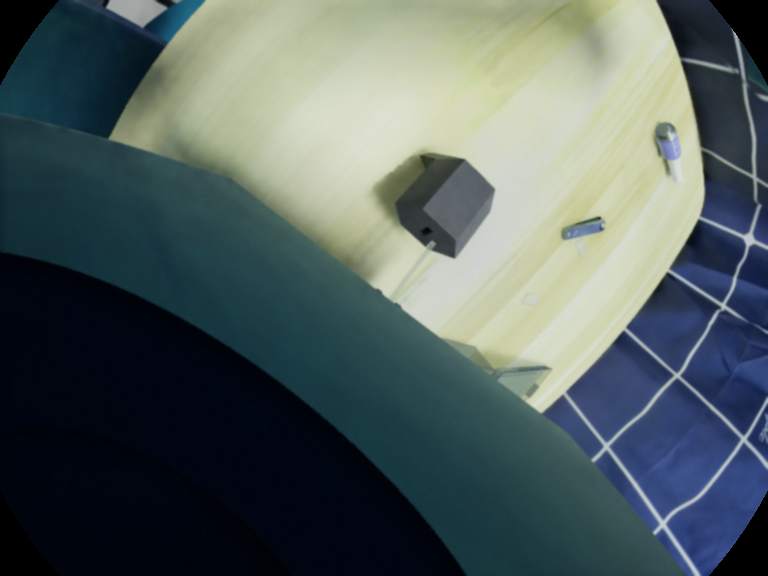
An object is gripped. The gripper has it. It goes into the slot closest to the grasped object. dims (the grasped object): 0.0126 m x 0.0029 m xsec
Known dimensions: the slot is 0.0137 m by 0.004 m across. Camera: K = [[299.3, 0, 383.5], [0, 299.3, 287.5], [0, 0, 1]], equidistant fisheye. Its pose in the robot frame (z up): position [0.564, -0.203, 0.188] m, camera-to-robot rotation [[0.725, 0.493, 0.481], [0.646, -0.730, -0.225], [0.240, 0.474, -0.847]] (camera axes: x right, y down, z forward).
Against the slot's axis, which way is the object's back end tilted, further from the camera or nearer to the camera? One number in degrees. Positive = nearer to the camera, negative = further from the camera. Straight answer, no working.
-8.1
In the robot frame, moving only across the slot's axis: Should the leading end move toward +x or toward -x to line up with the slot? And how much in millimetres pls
6.0 mm -x
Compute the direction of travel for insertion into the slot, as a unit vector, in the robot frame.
[0.14, 0.93, -0.33]
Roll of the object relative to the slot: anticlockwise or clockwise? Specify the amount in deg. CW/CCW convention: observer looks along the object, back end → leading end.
10.5° anticlockwise
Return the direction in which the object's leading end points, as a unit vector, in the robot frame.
[0.05, 0.97, -0.23]
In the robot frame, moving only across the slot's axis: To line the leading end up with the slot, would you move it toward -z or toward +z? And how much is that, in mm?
3.4 mm -z
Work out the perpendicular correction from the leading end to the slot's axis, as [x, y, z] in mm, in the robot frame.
[-6.0, -0.3, -3.4]
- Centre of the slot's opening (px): (425, 231)
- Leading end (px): (432, 243)
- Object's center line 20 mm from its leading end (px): (410, 273)
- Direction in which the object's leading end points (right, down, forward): [0.61, -0.79, 0.00]
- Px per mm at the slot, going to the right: 1.9
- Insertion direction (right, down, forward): [0.63, -0.77, 0.14]
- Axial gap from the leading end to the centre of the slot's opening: 2.7 mm
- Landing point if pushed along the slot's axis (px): (435, 239)
